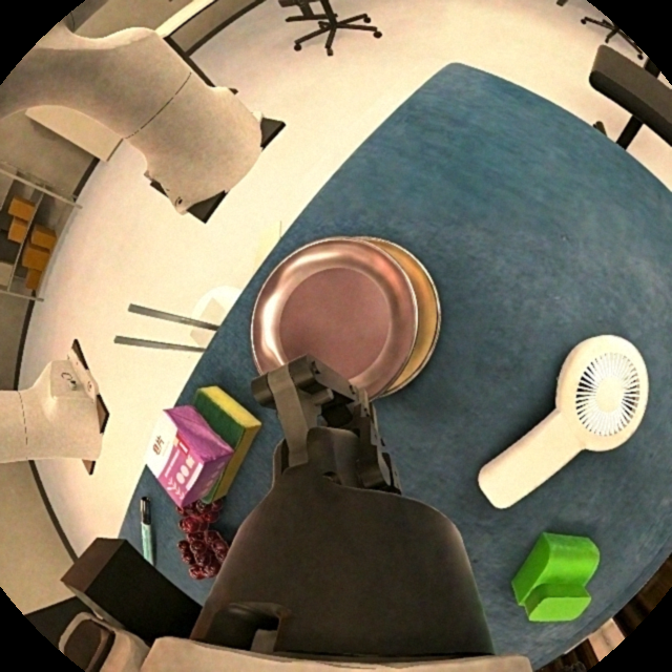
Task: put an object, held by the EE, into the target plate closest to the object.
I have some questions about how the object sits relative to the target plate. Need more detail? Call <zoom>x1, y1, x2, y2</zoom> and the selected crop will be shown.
<zoom>140, 130, 480, 470</zoom>
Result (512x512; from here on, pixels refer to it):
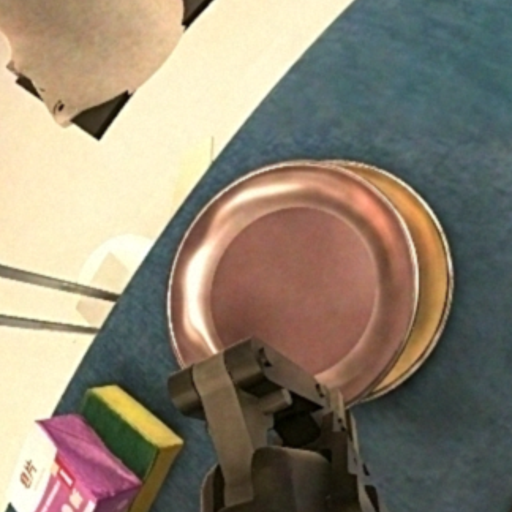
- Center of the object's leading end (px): [287, 290]
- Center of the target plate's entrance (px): [321, 277]
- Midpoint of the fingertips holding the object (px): [325, 417]
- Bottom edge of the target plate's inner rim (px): [322, 403]
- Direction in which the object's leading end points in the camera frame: [0.35, 0.16, 0.92]
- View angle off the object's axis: 24.6°
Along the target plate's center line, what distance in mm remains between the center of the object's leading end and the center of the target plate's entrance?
Can't tell exactly at this size: probably 0 to 16 mm. A closer look would settle it.
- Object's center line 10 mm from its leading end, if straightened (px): [281, 287]
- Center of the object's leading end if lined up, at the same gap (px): [317, 274]
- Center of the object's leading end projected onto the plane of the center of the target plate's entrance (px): [292, 293]
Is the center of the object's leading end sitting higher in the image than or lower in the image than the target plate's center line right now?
Lower
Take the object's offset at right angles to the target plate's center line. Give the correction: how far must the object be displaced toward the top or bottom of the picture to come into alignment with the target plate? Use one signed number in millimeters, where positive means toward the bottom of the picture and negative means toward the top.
-7.8 mm
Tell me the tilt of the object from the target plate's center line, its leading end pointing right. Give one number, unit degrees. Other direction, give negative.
+3.2
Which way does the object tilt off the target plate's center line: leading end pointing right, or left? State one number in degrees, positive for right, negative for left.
+3.2
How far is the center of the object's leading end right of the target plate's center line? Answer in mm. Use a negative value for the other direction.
-16.2
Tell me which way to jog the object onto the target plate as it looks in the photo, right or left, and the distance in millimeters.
Right, 16.2 millimeters
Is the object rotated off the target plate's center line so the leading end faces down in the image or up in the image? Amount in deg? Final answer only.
Down, 2.6°
